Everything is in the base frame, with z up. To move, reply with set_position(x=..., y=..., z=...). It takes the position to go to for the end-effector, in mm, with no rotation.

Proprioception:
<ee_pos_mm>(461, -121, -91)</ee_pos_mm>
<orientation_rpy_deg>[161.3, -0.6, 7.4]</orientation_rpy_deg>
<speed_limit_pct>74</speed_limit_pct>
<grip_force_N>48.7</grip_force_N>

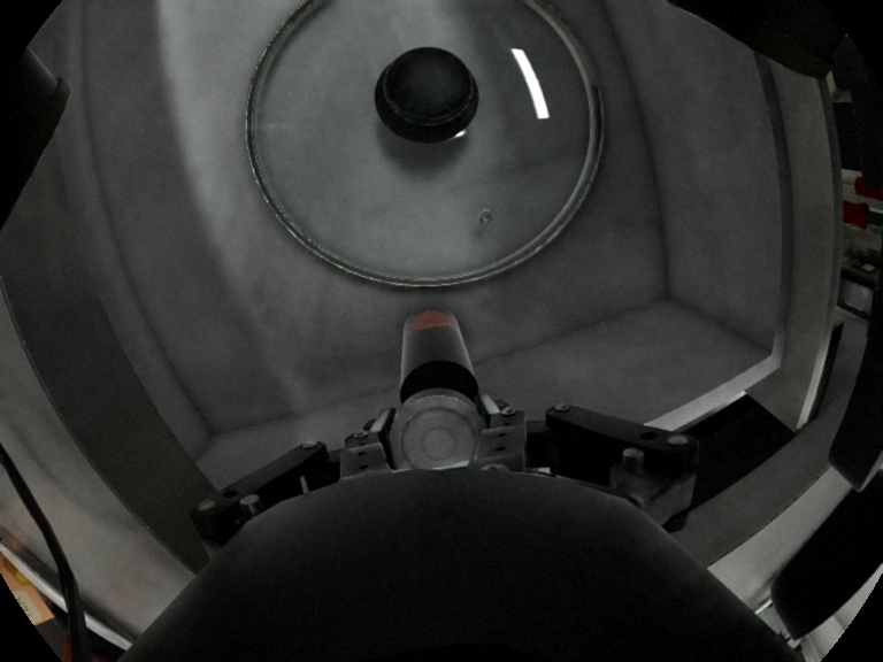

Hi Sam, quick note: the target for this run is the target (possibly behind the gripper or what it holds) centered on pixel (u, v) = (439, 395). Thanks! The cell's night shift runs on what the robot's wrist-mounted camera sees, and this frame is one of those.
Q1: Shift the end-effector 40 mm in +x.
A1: set_position(x=501, y=-121, z=-91)

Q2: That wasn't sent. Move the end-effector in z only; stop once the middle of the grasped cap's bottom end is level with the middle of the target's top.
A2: set_position(x=461, y=-121, z=-120)
